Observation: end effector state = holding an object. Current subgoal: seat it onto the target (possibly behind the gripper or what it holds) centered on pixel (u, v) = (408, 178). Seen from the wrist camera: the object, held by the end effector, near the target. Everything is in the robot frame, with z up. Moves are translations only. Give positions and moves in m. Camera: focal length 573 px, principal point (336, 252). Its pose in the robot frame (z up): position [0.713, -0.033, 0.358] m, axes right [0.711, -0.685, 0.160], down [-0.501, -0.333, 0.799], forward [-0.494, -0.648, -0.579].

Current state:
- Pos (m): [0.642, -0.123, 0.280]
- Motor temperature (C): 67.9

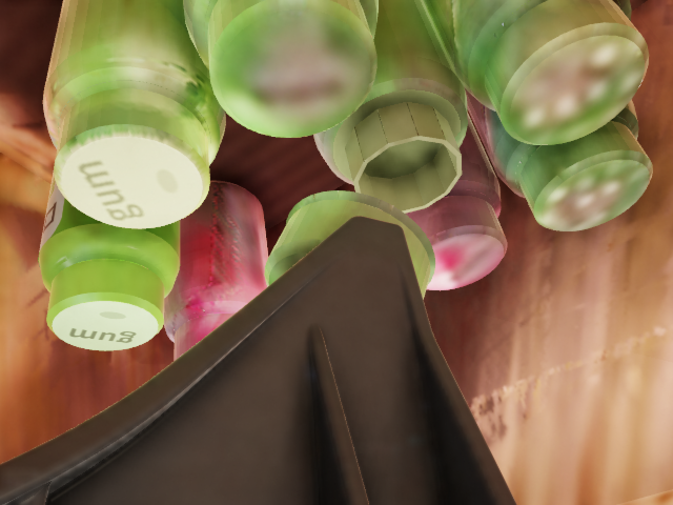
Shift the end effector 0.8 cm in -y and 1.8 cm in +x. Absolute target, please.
[0.660, -0.131, 0.280]
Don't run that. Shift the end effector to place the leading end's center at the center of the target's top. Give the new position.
[0.653, -0.140, 0.254]
